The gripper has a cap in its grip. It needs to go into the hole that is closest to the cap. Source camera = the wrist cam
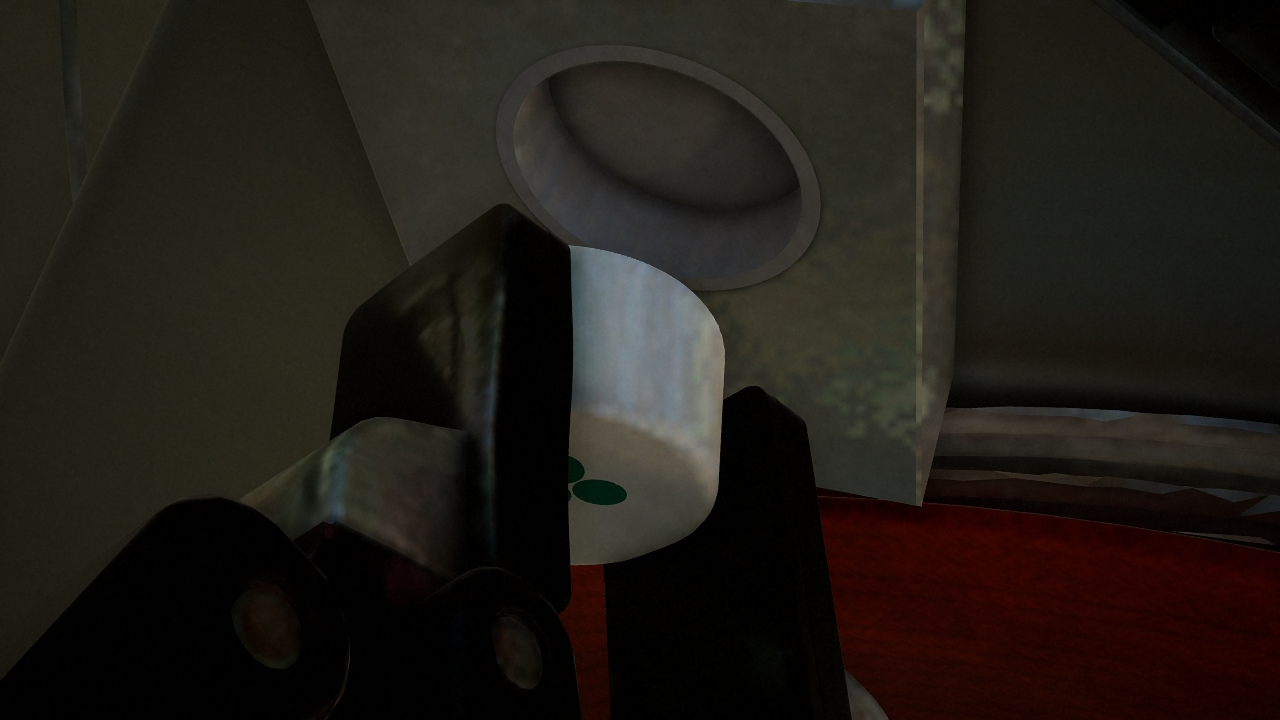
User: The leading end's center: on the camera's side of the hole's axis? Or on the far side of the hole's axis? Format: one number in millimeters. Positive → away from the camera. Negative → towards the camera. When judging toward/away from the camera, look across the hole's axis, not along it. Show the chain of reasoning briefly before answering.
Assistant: Leading end at [569, 338], hole at [655, 177]
Gap along the axis ≈ 20.4 mm
Pushed straight in, it lands at [634, 188]
Its miss has a component of 18.0 px away from the camera
Scale that way ≈ 6.27 px/mm
Offset = 18.0 / 6.27 = 2.9 mm
=> 2.9
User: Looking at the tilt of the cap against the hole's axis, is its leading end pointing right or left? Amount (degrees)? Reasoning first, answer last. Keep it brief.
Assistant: Leading end at [569, 338]
10 mm back along its center line: [560, 424]
If it were straight, that would be at [534, 420]
The difference has a component of 25.6 px right
At about 10.77 px/mm, that's 25.6 / 10.77 = 2.4 mm
Its back end leans asin(2.4 / 10) = 14° that way, so its leading end points left
=> 14° left
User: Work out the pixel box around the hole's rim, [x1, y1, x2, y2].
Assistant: [514, 61, 802, 278]
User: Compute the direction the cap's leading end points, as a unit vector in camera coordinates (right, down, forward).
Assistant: [0.06, -0.81, 0.58]
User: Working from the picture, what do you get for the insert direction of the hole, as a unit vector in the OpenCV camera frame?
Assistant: [0.31, -0.77, 0.56]
